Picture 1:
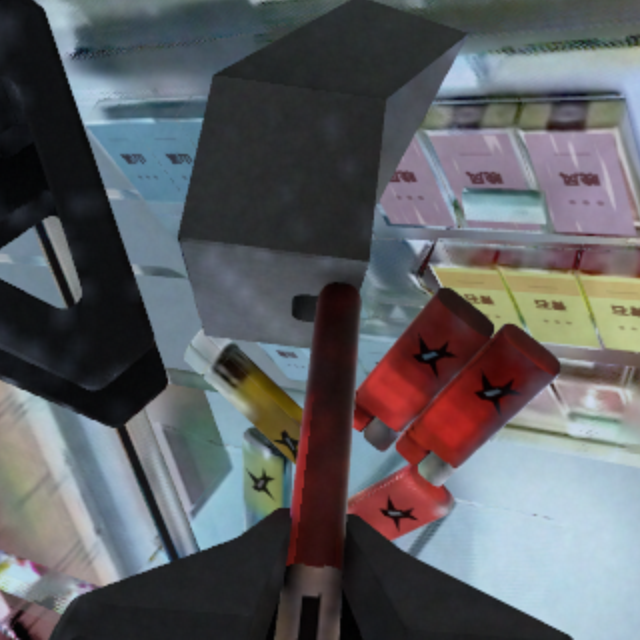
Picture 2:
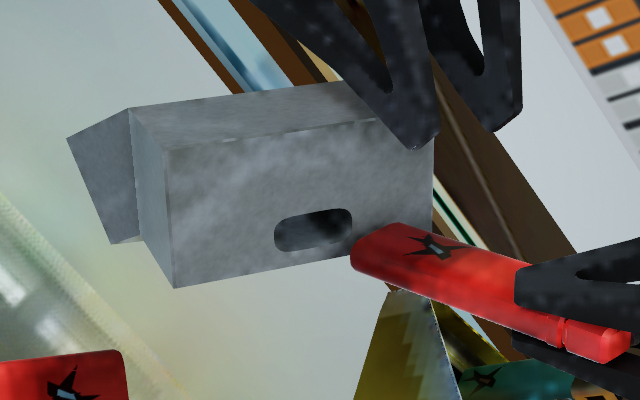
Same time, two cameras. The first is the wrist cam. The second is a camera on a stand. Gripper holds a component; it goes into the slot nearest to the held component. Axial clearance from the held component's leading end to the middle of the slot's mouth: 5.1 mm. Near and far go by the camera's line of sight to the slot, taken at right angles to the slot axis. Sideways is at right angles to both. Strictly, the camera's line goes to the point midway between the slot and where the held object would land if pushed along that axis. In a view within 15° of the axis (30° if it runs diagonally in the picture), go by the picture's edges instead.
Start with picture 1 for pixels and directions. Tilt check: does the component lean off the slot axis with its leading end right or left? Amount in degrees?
0°

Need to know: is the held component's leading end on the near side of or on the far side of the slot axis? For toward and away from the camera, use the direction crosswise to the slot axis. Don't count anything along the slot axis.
Near side

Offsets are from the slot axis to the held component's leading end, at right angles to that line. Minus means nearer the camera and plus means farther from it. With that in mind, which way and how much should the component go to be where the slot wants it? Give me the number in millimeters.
+16.4 mm

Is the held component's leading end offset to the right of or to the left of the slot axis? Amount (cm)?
Right, 0.61 cm

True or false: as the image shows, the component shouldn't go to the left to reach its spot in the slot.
False

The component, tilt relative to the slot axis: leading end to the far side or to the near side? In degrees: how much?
Far side, 25°

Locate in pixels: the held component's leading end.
(337, 313)

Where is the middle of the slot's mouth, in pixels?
(312, 309)

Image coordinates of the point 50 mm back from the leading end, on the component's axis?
(317, 517)

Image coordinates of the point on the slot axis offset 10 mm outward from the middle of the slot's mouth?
(307, 348)

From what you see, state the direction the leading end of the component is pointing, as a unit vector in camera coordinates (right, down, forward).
[0.04, -0.61, 0.79]

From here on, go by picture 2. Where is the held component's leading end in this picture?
(373, 244)

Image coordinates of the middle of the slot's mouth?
(313, 230)

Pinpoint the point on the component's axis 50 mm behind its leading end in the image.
(523, 296)

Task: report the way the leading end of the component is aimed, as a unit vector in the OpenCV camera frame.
[-0.73, -0.24, 0.64]

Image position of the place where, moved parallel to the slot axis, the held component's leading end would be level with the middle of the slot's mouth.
(366, 238)

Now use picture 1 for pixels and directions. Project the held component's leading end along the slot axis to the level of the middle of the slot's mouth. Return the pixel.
(340, 292)

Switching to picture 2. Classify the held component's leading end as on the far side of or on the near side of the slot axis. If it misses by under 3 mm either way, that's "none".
Far side

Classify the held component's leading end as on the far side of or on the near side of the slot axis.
Far side

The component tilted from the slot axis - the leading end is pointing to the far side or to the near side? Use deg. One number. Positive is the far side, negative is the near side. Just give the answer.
-17

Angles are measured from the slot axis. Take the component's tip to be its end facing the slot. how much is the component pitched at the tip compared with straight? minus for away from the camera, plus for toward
+17°
